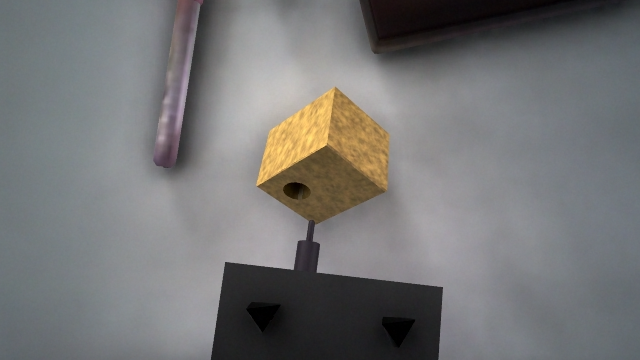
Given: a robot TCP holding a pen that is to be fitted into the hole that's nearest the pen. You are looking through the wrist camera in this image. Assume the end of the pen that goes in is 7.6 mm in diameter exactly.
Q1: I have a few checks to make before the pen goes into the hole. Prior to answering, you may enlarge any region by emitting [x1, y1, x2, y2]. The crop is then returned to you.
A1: [250, 170, 390, 310]
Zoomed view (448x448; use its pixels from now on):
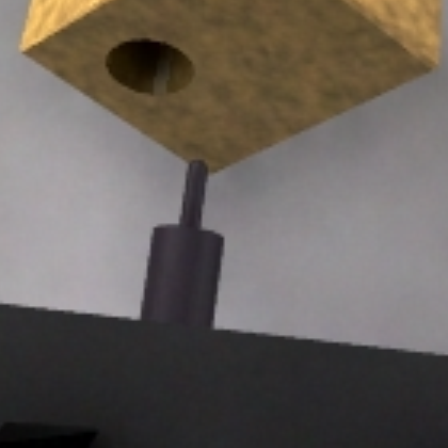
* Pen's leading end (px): (199, 159)
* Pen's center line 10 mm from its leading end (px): (186, 250)
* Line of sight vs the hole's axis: 53°
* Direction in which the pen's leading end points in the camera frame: [0.13, -0.93, 0.35]
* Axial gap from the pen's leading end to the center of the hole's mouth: 10.7 mm
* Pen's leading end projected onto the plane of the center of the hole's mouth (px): (211, 79)

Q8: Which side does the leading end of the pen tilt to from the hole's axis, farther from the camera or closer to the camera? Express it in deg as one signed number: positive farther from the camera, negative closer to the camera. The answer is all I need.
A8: -19

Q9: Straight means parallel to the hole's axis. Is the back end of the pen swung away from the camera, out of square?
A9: Yes

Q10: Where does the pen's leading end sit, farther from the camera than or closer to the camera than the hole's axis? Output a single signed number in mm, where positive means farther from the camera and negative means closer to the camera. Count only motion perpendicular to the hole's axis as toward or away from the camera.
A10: 0.4
